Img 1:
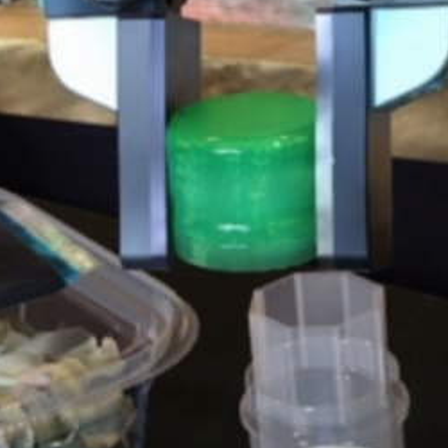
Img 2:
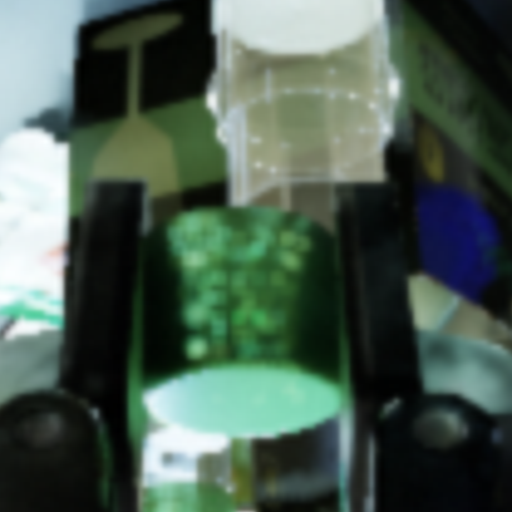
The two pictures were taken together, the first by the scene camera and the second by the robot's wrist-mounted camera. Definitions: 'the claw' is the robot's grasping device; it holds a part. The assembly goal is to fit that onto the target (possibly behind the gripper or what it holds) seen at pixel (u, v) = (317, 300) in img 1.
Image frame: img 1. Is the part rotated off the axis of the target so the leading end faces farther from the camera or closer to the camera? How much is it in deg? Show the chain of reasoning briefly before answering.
If it were straight, the part would be seen about 65° from end-on
It's seen about 69° from end-on
Its tail end leans 69 - 65 = 4° farther from the camera, so its leading end points closer to the camera
Final answer: 4° closer
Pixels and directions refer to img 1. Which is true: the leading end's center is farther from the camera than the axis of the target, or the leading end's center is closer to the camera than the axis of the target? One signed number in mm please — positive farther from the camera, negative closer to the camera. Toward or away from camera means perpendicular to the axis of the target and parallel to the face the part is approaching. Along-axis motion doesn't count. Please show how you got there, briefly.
Img 1: leading end at (256, 241), target at (317, 300)
Img 2: leading end at (237, 255), target at (311, 212)
Let g be the gap along the axis, d the offset away from img 1's camera, and s the offset to the right in img 1
s ≈ -8.3 mm
In img 1 it looks 9.5 mm out along the axis: 0.89 g + 0.45 d + 0.01 s = 9.5
In img 2 it looks 5.0 mm out along the axis: 0.9 g - 0.44 d - 0.08 s = 5.0
Solving: g = 7.7 mm, d = 6.0 mm
Final answer: 6.0
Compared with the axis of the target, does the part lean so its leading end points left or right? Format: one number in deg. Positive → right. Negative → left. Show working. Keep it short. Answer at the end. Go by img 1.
Leading end at (256, 241)
10 mm back along its center line: (252, 177)
If it were straight, that would be at (250, 179)
The difference has a component of 1.5 px right
At about 6.8 px/mm, that's 1.5 / 6.8 = 0.2 mm
Its tail end leans asin(0.2 / 10) = 1° that way, so its leading end points left
Final answer: -1
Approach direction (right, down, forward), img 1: [0.11, 0.89, 0.45]
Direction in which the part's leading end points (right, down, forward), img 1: [0.09, 0.92, 0.39]
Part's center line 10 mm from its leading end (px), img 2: (240, 328)
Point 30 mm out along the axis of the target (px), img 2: (324, 435)
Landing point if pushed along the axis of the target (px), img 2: (236, 199)
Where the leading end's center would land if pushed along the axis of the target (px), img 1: (260, 287)
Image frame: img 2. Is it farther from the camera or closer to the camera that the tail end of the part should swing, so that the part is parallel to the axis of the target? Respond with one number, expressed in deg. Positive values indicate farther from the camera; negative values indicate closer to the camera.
4
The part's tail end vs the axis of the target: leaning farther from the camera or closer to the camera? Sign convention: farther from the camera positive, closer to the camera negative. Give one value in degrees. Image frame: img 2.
-4
